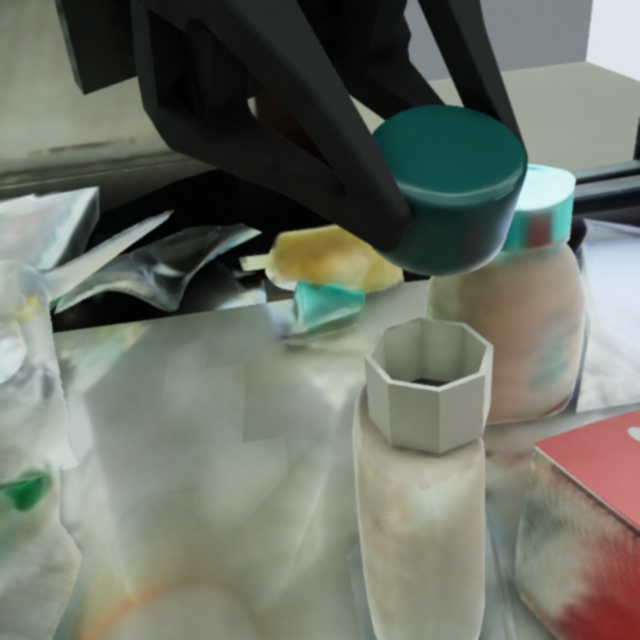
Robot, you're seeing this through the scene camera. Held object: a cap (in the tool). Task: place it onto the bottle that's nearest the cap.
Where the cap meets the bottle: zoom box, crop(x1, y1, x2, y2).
crop(260, 140, 630, 510)
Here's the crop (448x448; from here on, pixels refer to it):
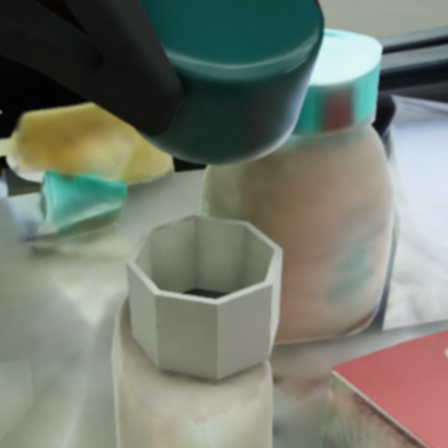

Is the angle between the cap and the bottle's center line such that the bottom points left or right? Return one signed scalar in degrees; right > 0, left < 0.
-7.7

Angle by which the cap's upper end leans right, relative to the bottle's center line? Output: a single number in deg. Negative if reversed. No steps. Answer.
7.7

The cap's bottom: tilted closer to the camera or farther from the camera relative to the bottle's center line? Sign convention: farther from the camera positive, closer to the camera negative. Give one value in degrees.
20.6

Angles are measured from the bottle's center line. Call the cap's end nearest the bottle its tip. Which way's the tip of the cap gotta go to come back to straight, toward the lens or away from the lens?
Toward

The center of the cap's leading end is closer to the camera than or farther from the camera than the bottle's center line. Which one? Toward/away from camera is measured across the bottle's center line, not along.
Farther

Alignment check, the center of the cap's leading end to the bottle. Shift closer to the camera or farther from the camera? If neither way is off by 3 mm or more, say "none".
Closer

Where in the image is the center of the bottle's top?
(204, 255)

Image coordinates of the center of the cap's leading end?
(210, 99)

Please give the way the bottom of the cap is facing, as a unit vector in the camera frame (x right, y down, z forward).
[0.01, 0.60, 0.80]

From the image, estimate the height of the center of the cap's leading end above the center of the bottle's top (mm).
22.3 mm

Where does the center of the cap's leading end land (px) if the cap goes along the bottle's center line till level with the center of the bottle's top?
(210, 192)
